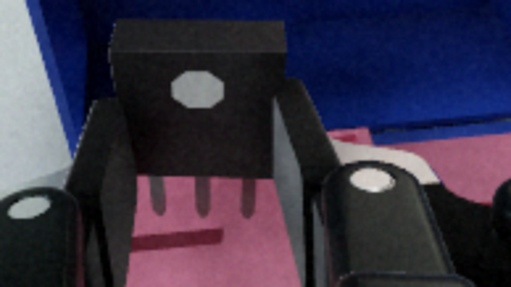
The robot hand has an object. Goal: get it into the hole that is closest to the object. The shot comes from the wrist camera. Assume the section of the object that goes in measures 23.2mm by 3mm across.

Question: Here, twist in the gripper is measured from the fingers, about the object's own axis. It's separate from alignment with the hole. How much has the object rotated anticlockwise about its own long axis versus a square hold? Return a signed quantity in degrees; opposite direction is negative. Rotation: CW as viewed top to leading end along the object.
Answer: -5.6
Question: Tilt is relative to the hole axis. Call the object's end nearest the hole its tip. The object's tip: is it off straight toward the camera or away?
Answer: Toward, by 11.2°.
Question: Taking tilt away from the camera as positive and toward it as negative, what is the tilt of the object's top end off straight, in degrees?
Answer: +11.2°
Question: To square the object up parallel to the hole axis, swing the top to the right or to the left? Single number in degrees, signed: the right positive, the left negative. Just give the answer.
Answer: -1.5
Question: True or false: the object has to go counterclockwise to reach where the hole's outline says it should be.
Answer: True.
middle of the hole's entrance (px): (173, 240)
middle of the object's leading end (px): (203, 216)
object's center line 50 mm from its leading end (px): (198, 52)
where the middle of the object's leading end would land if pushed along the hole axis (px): (204, 237)
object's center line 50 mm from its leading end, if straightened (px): (196, 95)
